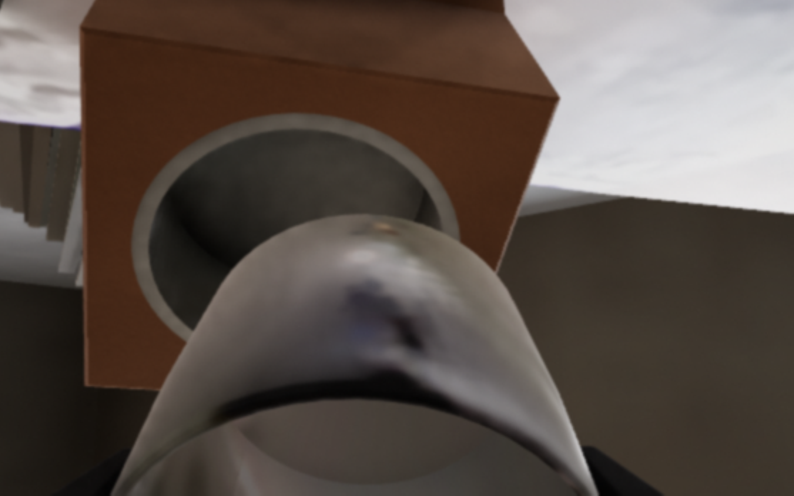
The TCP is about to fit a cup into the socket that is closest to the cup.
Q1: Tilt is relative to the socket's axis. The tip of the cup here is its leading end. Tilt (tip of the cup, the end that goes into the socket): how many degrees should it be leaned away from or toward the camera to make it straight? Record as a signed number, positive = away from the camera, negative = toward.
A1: -10.8°
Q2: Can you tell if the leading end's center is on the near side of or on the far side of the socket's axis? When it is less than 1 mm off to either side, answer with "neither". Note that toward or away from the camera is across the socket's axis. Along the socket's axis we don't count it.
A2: Near side
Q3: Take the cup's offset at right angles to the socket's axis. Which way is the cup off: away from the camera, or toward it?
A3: toward
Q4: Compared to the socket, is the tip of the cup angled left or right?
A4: Right.
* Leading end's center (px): (365,356)
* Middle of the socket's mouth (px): (302,259)
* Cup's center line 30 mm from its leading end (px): (362,475)
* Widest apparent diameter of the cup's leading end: 318 px
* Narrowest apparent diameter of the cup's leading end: 266 px
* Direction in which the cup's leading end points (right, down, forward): [-0.02, -0.41, 0.91]
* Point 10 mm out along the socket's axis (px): (302,287)
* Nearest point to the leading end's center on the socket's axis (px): (306,391)
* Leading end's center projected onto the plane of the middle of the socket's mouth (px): (350,228)
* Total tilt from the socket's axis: 12.0 degrees
